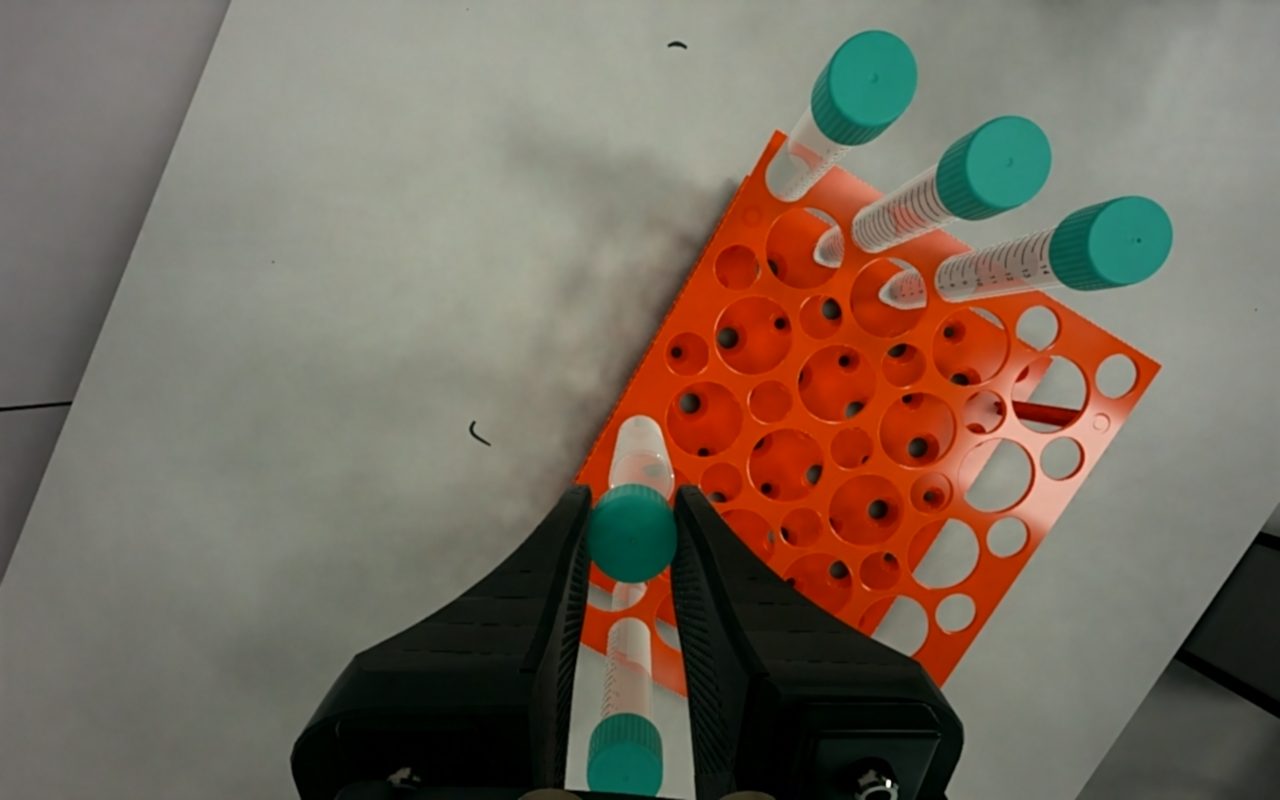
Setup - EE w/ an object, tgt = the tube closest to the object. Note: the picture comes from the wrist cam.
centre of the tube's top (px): (641, 481)
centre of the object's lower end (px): (632, 525)
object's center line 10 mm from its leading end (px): (632, 539)
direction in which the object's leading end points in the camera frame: [-0.01, -0.07, 1.00]
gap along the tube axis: 2.4 mm
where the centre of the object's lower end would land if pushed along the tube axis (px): (632, 521)
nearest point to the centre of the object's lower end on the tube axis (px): (641, 484)
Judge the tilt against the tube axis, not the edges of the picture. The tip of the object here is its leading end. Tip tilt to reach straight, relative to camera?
2.4° toward the camera.
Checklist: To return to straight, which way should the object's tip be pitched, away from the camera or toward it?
The tip should be pitched 2.4° toward the camera.
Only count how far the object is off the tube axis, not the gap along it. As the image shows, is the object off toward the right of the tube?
No
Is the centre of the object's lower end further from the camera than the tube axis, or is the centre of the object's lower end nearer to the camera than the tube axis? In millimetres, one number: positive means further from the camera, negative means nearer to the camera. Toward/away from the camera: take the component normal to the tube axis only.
10.5
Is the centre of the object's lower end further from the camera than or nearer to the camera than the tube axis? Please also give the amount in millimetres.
further, 10.5 mm
